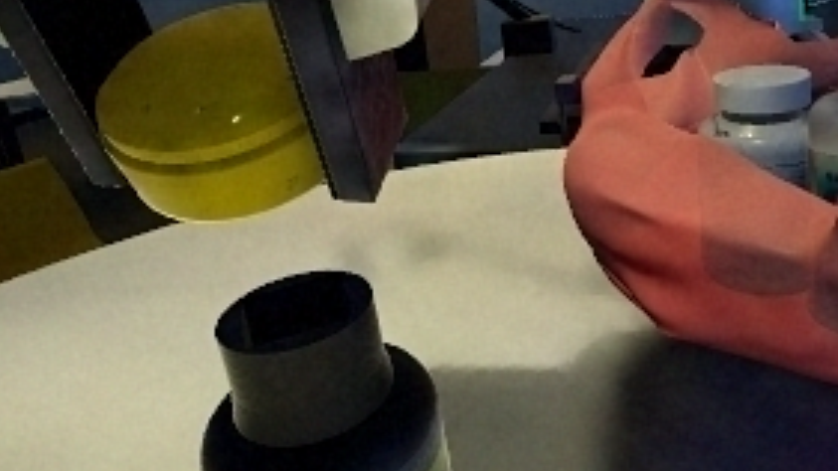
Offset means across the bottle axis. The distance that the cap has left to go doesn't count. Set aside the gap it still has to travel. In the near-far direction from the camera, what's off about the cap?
It's too near the camera.
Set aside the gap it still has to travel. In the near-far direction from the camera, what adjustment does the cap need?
Move it farther from the camera.
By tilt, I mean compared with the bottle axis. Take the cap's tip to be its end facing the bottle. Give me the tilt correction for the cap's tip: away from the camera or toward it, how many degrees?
Toward the camera, 24°
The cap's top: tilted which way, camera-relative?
Toward the camera.
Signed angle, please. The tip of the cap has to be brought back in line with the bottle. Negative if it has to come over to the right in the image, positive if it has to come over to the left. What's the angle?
8°
